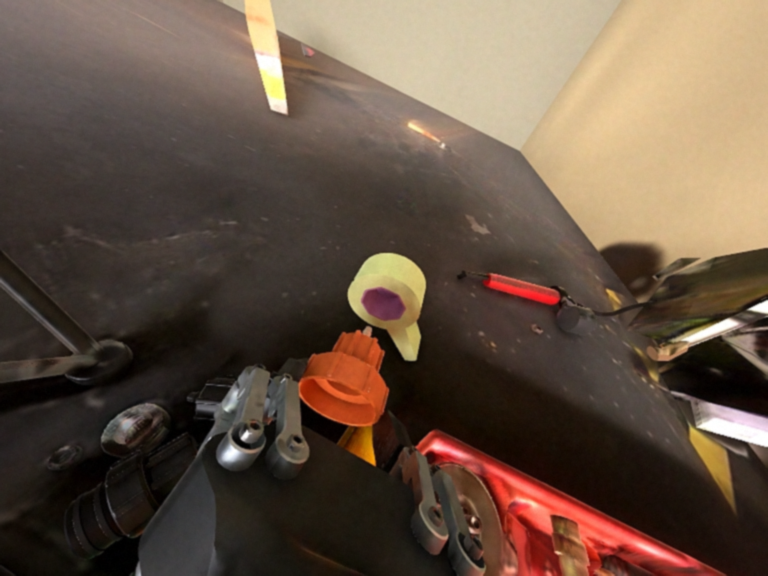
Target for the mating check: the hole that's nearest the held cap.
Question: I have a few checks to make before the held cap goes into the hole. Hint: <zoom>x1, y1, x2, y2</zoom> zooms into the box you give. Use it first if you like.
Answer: <zoom>230, 240, 450, 460</zoom>
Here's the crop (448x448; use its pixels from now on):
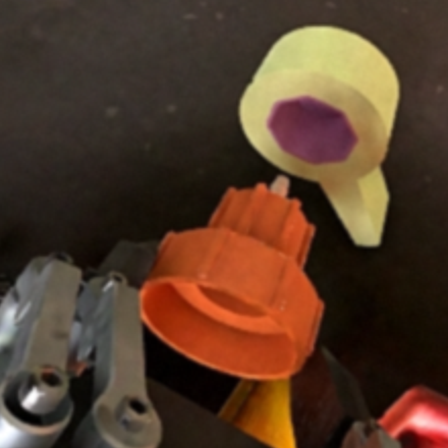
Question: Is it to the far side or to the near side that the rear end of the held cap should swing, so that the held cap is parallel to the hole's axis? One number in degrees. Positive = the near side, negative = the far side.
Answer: -4
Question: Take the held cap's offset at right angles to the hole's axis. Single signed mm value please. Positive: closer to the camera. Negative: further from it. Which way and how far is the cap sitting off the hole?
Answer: -4.9
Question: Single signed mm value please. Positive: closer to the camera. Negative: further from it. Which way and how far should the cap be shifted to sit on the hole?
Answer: 4.9
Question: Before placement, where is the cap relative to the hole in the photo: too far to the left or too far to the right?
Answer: It's too far to the left.
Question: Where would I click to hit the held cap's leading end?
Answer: (283, 180)
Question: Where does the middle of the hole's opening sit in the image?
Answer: (310, 132)
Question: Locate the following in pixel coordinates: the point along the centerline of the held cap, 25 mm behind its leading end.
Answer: (264, 223)
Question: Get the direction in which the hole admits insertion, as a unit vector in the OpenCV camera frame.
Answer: [0.27, -0.63, 0.73]
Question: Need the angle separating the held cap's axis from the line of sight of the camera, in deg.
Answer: 50°
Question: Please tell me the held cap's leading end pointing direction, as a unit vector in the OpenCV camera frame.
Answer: [0.26, -0.57, 0.78]
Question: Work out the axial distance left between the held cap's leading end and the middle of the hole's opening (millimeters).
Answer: 29.3 mm
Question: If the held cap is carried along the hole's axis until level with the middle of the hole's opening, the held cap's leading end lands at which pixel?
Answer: (301, 135)
